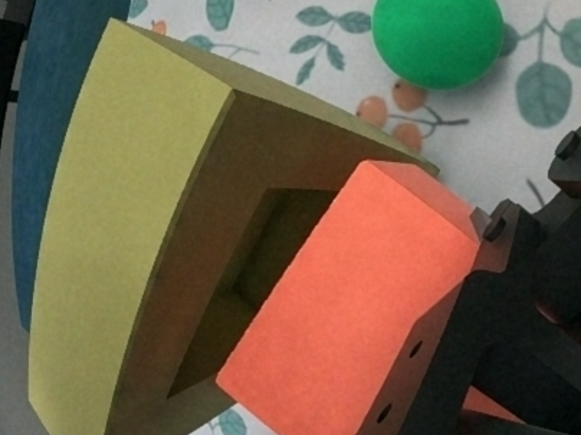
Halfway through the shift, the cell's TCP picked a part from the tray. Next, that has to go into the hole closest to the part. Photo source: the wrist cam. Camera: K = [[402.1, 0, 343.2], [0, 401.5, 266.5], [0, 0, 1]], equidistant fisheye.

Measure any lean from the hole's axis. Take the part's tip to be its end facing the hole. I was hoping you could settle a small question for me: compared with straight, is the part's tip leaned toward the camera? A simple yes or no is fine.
Yes

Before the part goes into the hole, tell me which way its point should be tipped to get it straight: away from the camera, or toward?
Away

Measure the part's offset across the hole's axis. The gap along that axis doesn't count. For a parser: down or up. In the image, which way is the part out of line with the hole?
up

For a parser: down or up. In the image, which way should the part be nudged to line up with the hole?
down

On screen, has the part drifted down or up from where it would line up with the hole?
Up
